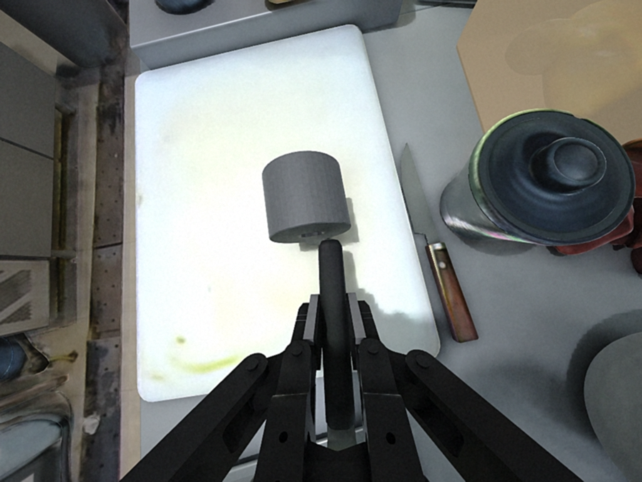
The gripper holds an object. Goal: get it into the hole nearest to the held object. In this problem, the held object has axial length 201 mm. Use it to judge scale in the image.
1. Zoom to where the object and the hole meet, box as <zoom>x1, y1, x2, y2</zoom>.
<zoom>270, 220, 420, 370</zoom>
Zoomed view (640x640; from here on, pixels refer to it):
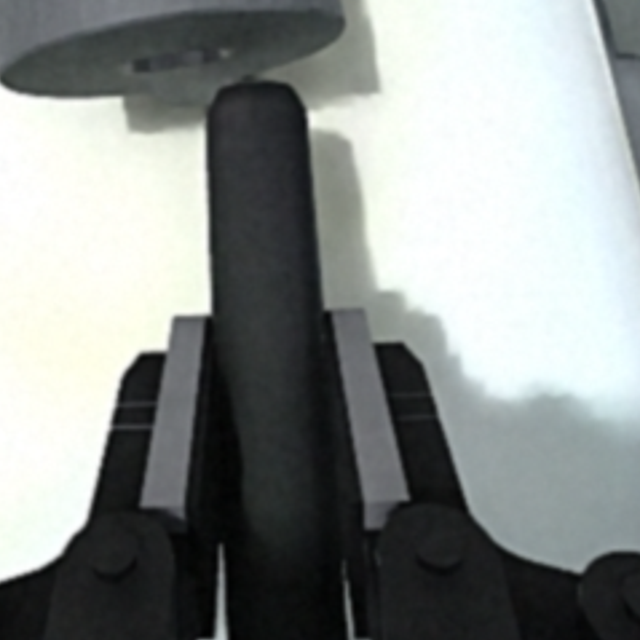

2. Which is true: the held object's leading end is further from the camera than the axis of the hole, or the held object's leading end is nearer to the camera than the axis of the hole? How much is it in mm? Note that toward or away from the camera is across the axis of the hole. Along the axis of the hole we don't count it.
Can't tell exactly from this view: somewhere between 5 mm nearer and 5 mm further. A closer look or another angle would help.

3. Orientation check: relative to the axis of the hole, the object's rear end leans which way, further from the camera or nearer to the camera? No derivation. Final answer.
nearer

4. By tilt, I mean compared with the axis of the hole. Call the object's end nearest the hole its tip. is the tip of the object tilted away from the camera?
yes

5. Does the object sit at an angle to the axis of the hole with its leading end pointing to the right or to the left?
right

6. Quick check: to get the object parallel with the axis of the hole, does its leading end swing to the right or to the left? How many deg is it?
6° left

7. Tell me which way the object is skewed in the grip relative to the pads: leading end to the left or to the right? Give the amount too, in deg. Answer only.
0°
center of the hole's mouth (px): [174, 61]
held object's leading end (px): [254, 87]
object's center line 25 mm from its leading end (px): [262, 232]
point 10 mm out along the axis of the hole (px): [183, 117]
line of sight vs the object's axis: 66°
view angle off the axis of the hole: 78°
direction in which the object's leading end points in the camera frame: [-0.04, -0.91, 0.40]
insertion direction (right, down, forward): [-0.16, -0.97, 0.16]
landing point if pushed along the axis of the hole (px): [246, 46]
